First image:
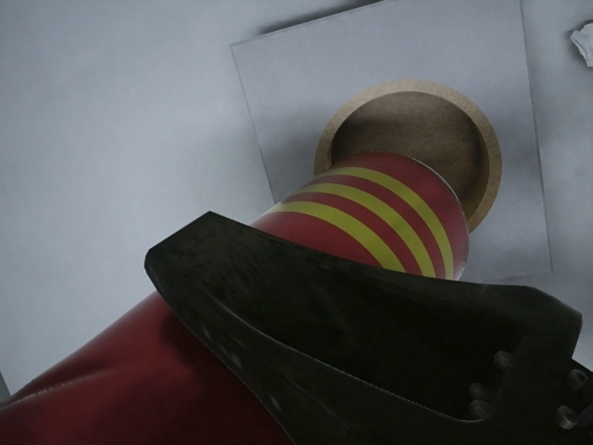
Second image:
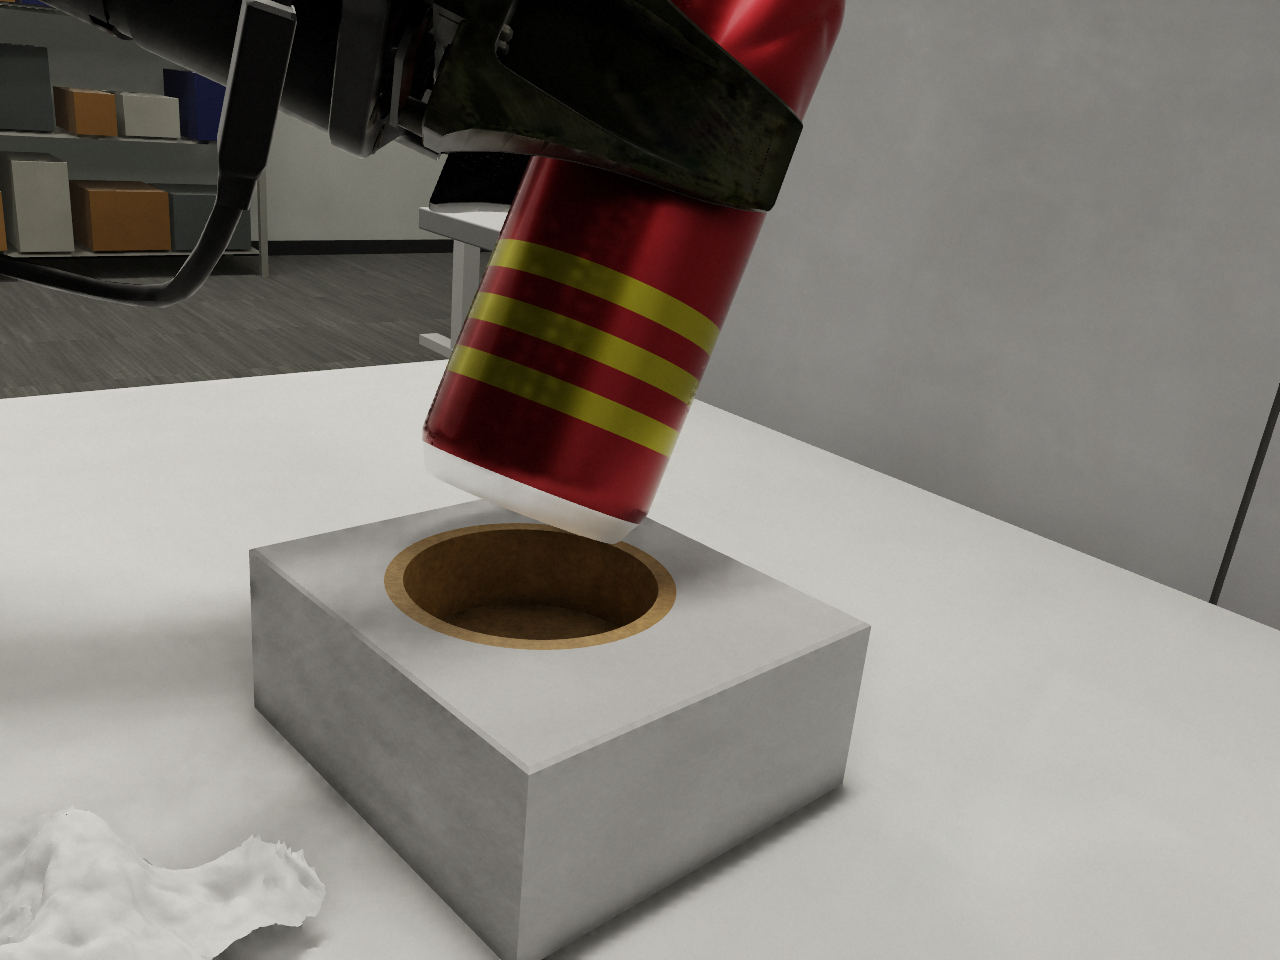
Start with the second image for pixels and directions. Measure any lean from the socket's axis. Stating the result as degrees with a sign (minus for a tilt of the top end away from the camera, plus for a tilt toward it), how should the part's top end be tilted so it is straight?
+18.2°
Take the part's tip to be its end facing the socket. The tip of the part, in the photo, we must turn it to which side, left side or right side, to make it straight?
right
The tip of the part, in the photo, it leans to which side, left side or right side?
left
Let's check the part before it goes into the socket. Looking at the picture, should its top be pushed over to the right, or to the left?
Left
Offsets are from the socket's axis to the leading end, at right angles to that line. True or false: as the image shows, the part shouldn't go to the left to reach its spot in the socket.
True
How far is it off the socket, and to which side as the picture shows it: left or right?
3.6 mm to the left
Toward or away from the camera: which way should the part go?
Toward the camera
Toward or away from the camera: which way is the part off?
Away from the camera
